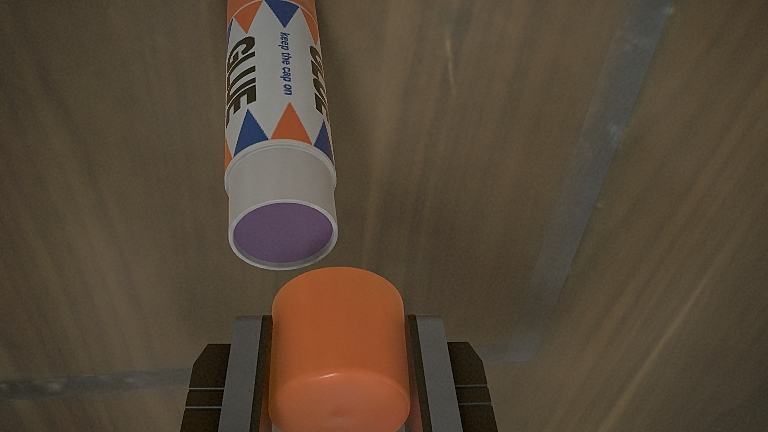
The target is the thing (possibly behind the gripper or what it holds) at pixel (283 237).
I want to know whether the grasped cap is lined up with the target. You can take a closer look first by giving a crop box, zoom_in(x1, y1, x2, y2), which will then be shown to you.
zoom_in(200, 82, 550, 432)
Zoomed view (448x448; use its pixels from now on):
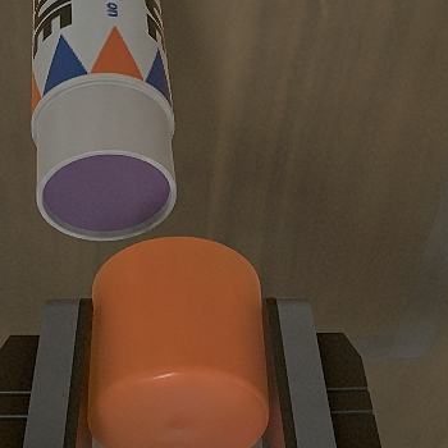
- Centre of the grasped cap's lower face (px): (176,292)
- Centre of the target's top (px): (107,198)
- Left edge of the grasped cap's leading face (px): (92,295)
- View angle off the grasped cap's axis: 51°
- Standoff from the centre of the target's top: 23.0 mm
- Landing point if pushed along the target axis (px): (165,185)

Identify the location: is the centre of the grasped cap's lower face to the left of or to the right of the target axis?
Right

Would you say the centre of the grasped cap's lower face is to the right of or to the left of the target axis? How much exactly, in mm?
10.4 mm right

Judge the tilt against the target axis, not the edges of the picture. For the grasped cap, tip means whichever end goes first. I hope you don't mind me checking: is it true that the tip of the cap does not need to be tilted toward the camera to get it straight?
No

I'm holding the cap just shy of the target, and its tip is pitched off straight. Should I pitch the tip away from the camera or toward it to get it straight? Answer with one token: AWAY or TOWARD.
TOWARD

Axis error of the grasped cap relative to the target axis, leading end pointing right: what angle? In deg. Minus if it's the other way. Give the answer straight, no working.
4

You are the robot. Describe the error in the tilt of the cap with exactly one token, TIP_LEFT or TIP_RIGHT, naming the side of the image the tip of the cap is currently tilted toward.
TIP_RIGHT

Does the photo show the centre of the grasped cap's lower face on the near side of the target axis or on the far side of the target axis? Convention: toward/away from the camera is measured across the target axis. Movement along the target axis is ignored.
Near side

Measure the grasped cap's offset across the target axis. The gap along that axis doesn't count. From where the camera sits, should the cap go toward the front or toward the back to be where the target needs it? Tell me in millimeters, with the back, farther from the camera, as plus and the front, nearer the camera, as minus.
+2.2 mm
